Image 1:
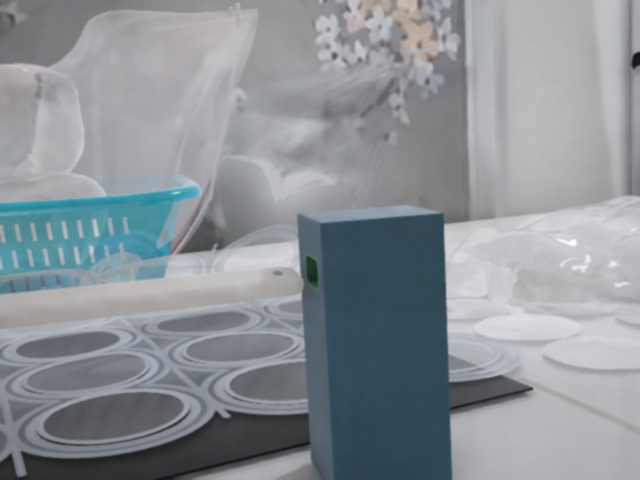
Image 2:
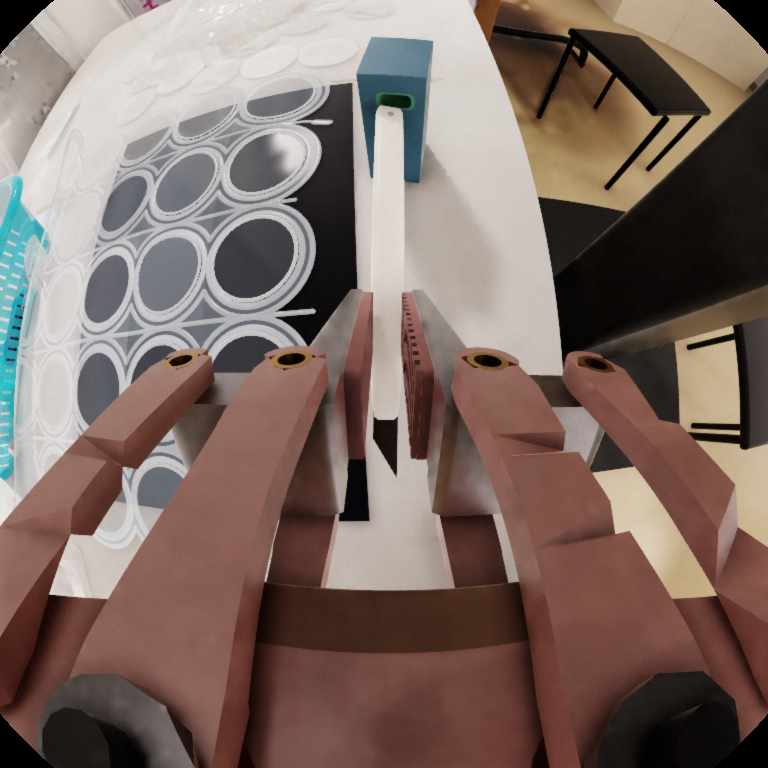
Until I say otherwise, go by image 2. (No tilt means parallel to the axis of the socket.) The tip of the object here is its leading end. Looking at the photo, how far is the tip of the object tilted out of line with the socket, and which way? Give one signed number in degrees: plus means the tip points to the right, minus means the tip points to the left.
-8°

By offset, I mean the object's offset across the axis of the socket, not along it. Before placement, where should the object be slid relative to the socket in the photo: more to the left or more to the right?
It should be slid more to the right.

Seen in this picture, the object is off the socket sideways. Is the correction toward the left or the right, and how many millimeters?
Toward the right, 2 mm

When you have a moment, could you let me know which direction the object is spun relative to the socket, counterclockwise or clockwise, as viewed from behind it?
Clockwise

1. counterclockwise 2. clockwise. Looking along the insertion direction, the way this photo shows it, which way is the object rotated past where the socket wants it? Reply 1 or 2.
2

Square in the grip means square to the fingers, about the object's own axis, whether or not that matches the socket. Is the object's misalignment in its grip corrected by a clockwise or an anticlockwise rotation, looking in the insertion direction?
Anticlockwise

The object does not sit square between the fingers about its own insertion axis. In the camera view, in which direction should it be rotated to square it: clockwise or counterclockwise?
Counterclockwise

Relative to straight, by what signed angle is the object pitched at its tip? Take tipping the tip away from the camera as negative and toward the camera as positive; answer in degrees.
-3°

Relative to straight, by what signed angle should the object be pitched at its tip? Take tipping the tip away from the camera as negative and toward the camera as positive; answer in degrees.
+3°

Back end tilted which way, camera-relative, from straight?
Toward the camera.

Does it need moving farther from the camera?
No.
